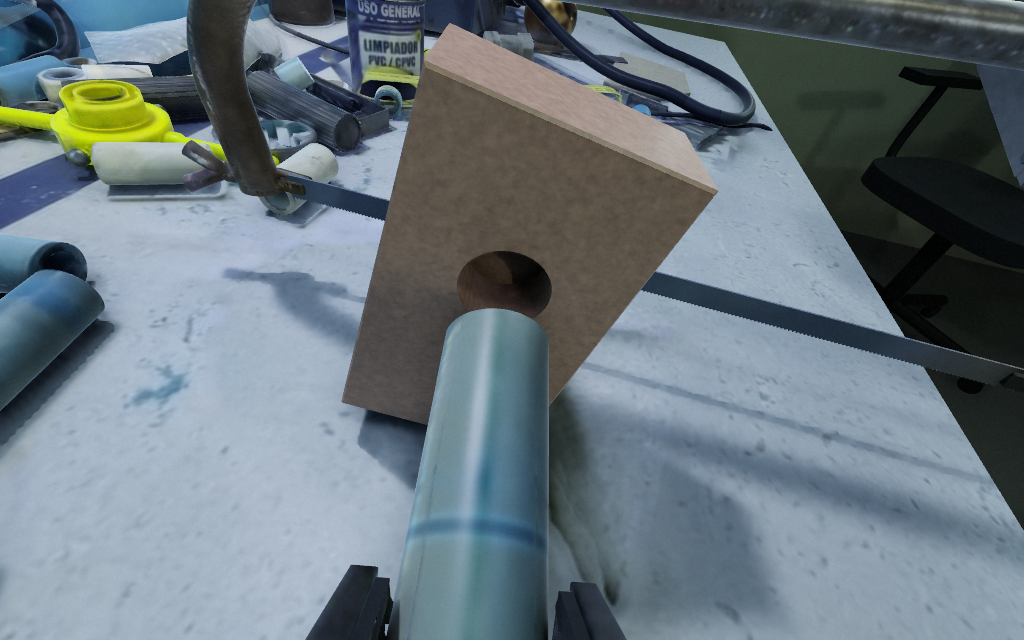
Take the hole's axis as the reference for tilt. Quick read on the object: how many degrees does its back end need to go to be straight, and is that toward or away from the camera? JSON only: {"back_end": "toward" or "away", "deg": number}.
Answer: {"back_end": "toward", "deg": 5}
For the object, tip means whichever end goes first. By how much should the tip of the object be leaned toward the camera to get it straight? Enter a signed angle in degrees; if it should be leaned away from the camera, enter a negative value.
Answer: -5°
